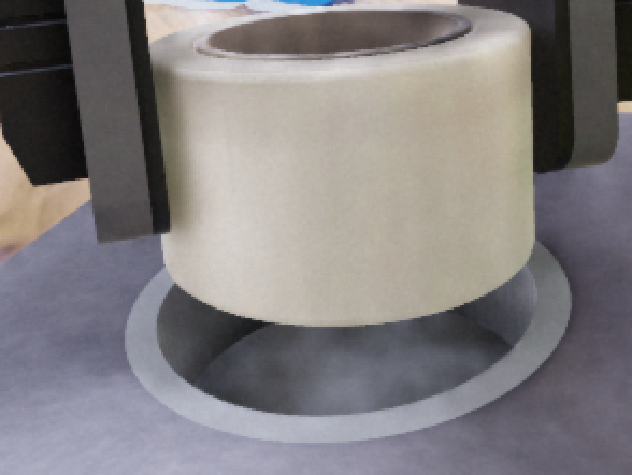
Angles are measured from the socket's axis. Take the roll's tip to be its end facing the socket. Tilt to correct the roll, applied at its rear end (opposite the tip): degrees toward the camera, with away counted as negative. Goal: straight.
3.5°

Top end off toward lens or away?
away

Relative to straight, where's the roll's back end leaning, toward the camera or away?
It's leaning away from the camera.

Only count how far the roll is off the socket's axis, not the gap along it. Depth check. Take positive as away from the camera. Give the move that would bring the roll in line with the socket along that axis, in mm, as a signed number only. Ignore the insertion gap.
-1.5

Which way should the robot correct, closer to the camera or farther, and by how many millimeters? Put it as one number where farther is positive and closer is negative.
-1.5 mm

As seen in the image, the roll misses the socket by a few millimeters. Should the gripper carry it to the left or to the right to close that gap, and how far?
To the left, 1.2 mm

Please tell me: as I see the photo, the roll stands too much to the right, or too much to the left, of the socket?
Too much to the right

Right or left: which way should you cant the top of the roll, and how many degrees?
Left, 3.2 degrees
